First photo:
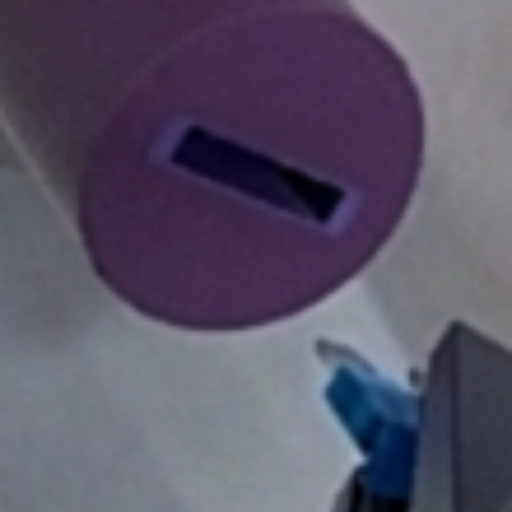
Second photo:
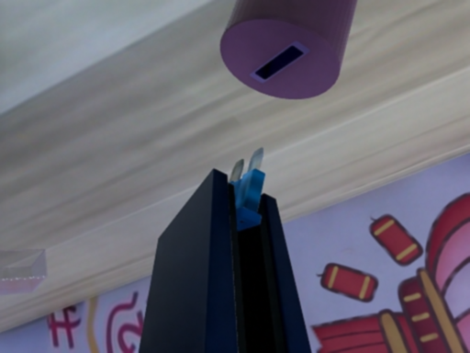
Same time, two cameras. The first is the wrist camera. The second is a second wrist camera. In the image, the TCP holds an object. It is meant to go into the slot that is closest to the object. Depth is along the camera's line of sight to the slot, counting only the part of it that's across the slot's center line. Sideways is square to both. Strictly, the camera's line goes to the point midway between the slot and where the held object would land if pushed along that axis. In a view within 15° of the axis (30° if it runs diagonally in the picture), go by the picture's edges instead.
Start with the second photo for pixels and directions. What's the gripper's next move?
Tilt the object's back end 2.3° away from the viewer, pivoting on its leading end. Twist it 2.7° clockwise, as seen from its back end. Shift the object 2.5 mm away from the viewer. Then push it straight in.
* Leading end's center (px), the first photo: [380, 361]
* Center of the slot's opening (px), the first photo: [258, 177]
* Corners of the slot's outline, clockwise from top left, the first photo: [190, 124], [347, 191], [323, 226], [166, 161]
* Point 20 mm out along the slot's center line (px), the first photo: [354, 293]
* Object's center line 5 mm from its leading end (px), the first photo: [406, 394]
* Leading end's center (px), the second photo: [249, 155]
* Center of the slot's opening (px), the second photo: [277, 63]
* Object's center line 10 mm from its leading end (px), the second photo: [238, 192]
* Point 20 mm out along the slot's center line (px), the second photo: [258, 125]
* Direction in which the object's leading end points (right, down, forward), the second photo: [0.25, -0.88, 0.41]
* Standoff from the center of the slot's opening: 30.0 mm
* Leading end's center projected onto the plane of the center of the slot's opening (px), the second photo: [279, 58]
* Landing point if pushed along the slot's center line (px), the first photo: [233, 178]
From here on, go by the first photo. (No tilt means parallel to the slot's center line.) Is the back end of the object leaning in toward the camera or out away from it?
toward
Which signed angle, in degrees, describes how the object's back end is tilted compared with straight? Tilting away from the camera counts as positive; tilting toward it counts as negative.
-2.9°
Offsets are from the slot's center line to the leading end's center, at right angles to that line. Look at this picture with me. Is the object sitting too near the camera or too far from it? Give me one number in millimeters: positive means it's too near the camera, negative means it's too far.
+1.6 mm
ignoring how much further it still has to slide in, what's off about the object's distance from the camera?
it's too close
